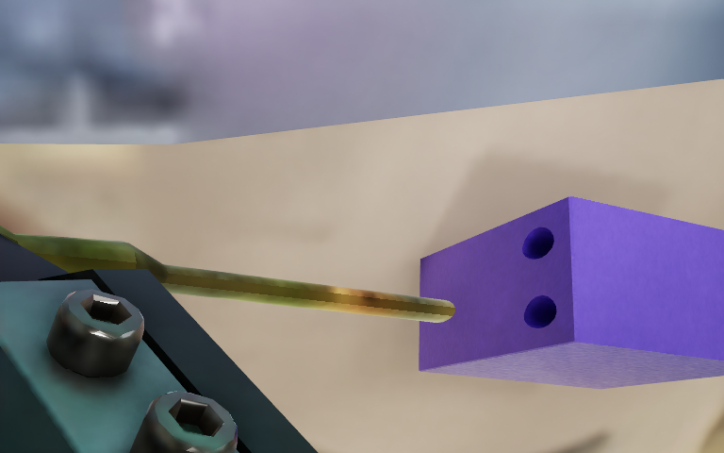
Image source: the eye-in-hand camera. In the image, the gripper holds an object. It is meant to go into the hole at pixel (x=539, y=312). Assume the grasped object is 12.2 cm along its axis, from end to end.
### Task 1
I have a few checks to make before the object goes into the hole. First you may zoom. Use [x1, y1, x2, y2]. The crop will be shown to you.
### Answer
[240, 3, 690, 453]
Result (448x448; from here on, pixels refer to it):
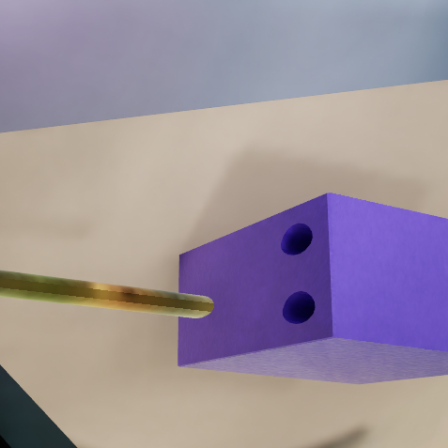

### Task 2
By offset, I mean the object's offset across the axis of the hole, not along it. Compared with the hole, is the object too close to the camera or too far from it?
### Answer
Too close

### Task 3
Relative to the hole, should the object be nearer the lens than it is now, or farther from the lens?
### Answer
Farther

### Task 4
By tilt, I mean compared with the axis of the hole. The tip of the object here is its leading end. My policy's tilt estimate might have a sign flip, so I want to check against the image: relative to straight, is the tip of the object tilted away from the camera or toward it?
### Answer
The tip is tilted away from the camera.
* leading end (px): (200, 307)
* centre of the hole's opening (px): (298, 307)
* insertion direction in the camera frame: [0.89, 0.16, 0.42]
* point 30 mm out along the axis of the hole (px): (140, 285)
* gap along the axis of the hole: 21.3 mm
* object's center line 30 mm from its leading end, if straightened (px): (14, 281)
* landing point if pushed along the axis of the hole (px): (311, 322)
